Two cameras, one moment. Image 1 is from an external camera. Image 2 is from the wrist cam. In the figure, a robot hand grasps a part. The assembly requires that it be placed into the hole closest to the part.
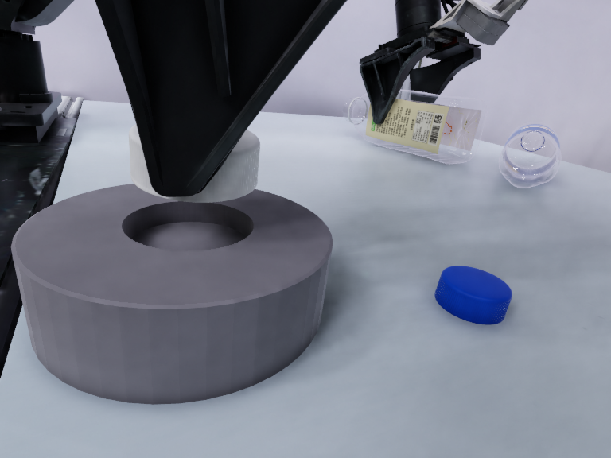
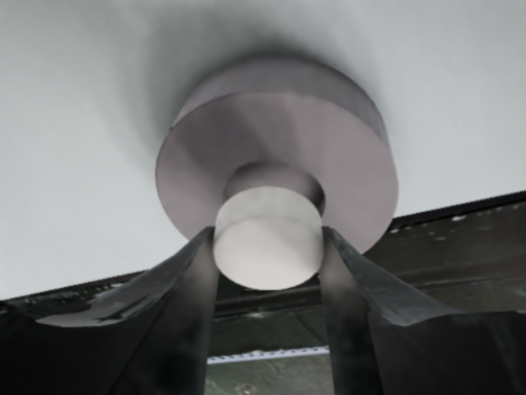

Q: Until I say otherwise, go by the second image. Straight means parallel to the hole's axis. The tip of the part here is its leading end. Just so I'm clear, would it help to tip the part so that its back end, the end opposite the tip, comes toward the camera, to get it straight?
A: No
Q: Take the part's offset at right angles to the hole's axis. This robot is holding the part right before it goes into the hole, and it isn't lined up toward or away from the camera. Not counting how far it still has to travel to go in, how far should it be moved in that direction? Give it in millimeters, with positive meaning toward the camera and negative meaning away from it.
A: -2.2 mm
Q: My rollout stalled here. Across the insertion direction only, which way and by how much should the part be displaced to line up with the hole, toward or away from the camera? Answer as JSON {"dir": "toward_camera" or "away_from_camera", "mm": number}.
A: {"dir": "away_from_camera", "mm": 2.2}
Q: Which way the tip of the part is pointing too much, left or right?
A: It points too much to the left.
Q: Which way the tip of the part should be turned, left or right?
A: It should be turned to the right.
